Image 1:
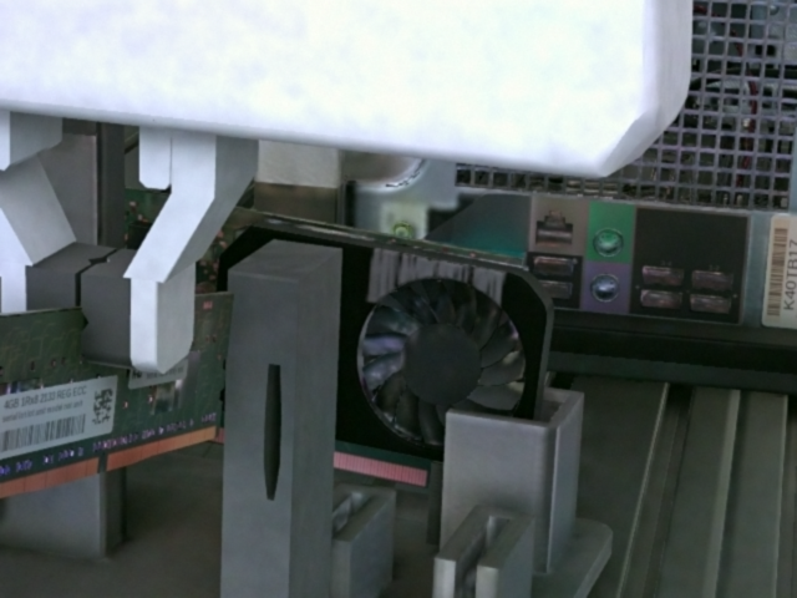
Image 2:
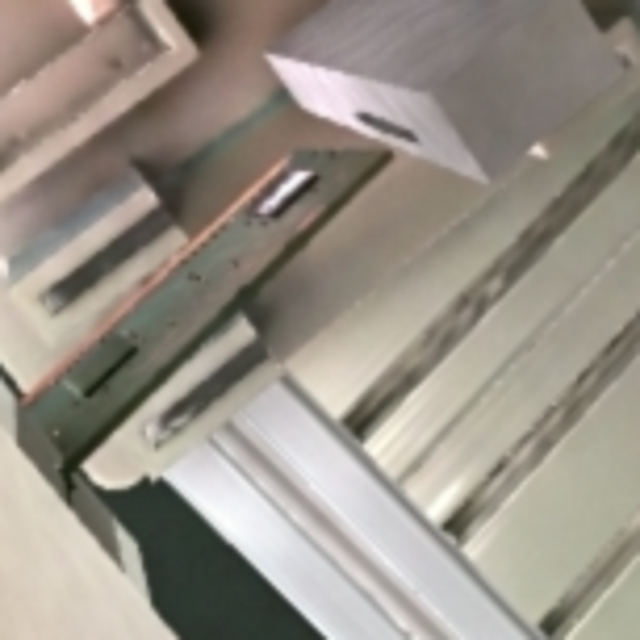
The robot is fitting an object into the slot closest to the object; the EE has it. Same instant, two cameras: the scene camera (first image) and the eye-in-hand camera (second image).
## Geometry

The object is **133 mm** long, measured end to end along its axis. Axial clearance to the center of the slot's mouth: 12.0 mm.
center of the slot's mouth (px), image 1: (272,432)
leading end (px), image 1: (223,364)
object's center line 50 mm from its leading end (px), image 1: (130,382)
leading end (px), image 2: (340,152)
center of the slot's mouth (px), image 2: (383,125)
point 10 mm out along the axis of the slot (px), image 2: (339,159)
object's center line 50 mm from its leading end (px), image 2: (94,384)
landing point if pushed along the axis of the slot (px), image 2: (400,106)
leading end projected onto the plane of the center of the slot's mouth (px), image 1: (245,347)
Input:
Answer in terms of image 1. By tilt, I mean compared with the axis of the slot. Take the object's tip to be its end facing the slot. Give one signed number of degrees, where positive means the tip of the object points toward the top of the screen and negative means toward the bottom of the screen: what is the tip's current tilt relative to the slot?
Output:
-14
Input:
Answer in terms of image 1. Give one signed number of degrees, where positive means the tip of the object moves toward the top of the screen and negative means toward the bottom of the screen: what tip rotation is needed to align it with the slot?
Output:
14
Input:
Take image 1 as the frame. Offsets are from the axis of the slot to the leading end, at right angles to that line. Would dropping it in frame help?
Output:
Yes
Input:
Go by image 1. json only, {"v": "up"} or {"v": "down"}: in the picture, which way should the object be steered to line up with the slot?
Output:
{"v": "down"}
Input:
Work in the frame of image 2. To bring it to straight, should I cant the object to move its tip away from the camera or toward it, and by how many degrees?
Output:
Tip toward the camera, 13°
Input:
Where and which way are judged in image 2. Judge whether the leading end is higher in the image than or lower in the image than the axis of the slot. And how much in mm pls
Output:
higher, 1 mm
